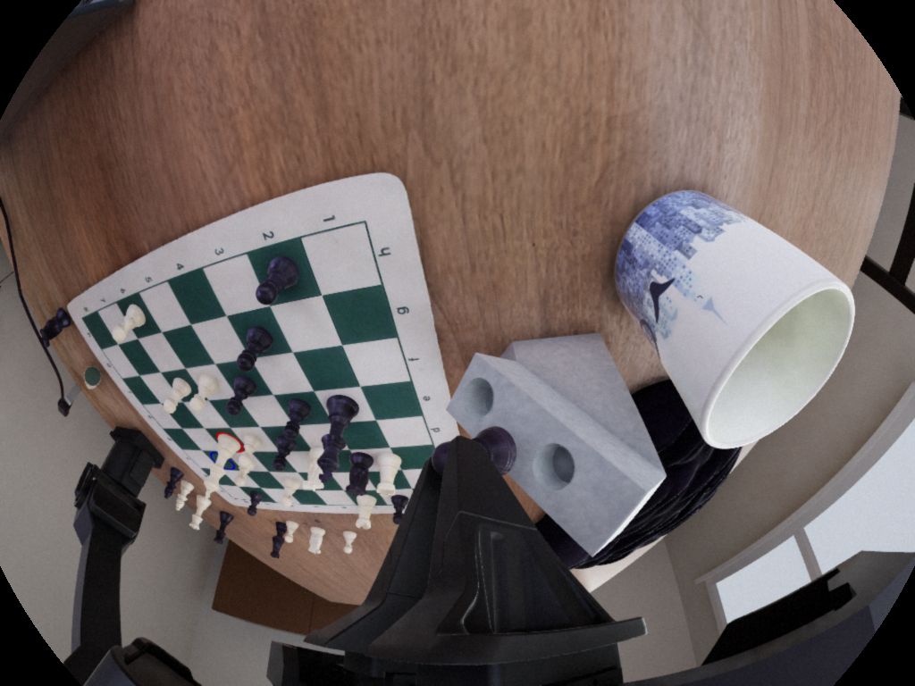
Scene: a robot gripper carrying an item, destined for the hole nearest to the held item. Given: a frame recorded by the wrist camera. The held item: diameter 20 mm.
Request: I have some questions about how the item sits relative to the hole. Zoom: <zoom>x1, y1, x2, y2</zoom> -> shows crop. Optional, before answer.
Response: <zoom>430, 350, 630, 550</zoom>
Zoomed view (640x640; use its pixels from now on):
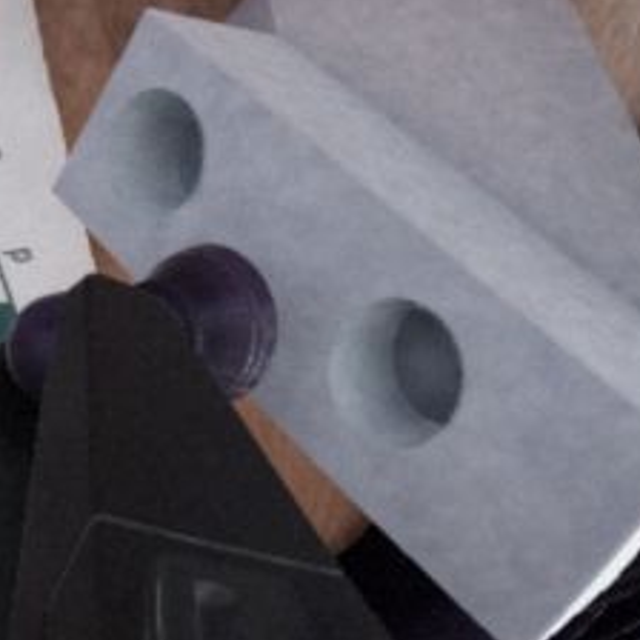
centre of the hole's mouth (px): (393, 374)
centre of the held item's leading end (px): (211, 323)
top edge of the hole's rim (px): (381, 299)
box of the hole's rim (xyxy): [328, 298, 462, 448]
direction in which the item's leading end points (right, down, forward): [0.69, 0.12, 0.71]
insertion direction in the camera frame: [0.70, 0.17, 0.69]
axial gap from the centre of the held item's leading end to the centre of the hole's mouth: 26.5 mm
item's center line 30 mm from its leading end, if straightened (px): (30, 339)
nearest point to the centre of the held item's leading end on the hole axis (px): (283, 399)
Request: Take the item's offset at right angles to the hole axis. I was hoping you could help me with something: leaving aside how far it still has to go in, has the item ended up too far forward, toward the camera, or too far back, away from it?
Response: back
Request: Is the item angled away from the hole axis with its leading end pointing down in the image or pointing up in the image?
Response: up
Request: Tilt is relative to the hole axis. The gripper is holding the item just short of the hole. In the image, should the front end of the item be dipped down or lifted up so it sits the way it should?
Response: down
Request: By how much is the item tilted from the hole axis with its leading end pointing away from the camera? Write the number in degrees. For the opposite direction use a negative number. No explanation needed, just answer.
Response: 0
